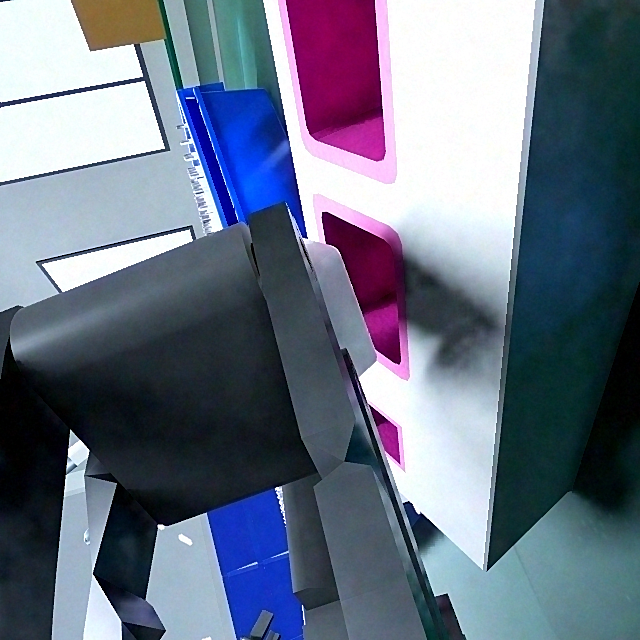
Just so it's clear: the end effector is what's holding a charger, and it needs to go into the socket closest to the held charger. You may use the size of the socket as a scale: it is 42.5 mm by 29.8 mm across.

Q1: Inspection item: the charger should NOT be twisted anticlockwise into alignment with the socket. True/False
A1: True
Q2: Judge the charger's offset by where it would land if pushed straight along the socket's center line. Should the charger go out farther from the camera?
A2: Yes
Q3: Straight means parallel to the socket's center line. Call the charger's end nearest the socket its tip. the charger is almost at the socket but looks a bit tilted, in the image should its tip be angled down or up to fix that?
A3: its tip should be angled down.
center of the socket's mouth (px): [361, 289]
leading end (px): [329, 296]
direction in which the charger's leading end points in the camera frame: [0.71, -0.59, 0.39]
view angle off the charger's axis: 65°
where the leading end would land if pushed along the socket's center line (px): [366, 275]
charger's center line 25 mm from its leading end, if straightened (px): [250, 342]
